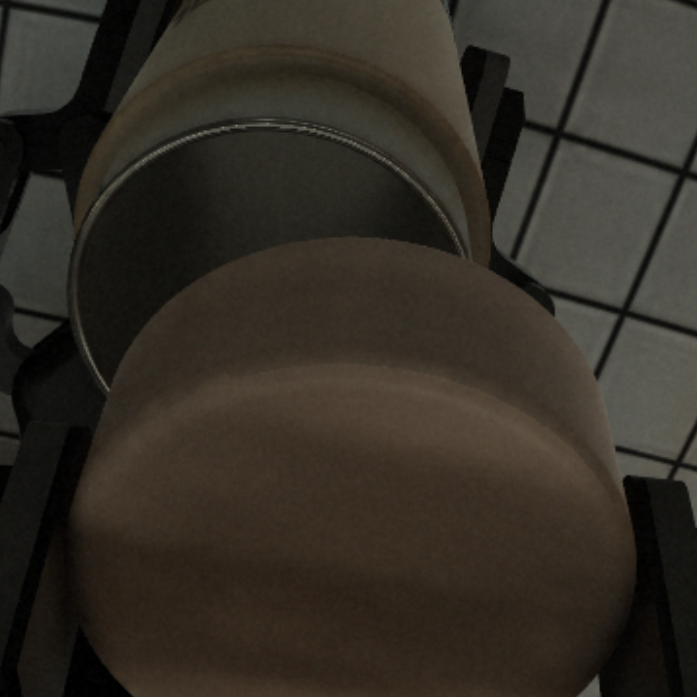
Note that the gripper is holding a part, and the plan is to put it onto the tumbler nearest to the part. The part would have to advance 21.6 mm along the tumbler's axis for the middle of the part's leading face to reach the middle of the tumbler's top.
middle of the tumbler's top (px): (268,313)
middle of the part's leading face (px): (355,463)
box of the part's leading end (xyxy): [105, 234, 607, 639]
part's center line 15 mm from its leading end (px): (351,542)
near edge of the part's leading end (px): (384,236)
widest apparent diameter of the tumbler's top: 413 px
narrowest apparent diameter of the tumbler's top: 360 px
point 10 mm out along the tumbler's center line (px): (262,350)
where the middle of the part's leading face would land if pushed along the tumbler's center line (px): (358,371)
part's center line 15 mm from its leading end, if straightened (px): (353,539)

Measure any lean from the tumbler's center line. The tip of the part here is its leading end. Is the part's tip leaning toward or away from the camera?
It's leaning toward the camera.

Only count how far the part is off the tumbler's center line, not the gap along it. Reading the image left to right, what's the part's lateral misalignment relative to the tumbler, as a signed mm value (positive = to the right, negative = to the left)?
+13 mm

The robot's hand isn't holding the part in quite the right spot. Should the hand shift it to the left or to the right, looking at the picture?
It should shift it to the left.

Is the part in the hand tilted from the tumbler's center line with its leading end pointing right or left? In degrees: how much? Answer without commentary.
1° right

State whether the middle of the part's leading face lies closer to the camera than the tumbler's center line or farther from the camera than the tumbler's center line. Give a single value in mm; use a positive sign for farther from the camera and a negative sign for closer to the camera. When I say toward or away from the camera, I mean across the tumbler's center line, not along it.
+8
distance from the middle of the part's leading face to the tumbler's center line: 15 mm
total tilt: 2°
